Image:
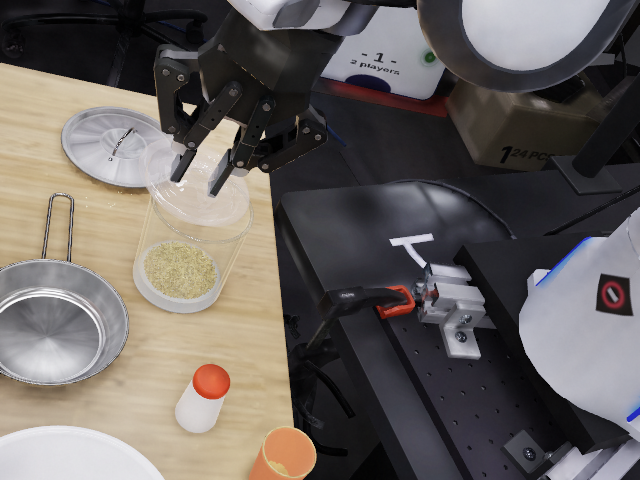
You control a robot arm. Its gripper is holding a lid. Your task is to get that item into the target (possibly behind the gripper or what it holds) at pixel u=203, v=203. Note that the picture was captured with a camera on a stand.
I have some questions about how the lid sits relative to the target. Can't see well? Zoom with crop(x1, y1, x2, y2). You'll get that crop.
crop(20, 70, 300, 350)
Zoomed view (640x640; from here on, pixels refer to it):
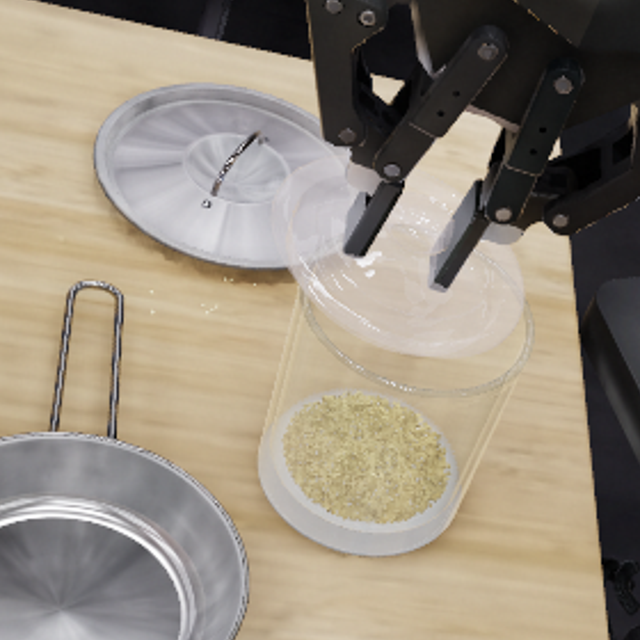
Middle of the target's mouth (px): (420, 305)
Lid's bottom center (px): (388, 275)
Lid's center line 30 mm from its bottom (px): (423, 216)
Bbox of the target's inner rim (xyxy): [309, 228, 526, 389]
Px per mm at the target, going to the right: 2.8
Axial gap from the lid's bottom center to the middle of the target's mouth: 17.8 mm
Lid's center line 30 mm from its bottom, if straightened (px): (409, 212)
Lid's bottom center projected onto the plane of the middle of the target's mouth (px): (377, 311)

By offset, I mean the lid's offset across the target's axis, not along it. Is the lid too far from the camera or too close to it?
Too close to the camera, by 10.0 mm.

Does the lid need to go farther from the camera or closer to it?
Farther from the camera, by 10.0 mm.

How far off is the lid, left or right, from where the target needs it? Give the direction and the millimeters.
13.7 mm left

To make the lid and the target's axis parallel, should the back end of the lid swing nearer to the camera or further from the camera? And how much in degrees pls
Nearer, 2 degrees

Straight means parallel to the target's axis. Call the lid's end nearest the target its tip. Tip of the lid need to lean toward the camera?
No

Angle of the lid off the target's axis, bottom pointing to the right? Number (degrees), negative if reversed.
-9

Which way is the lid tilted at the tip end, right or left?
Left
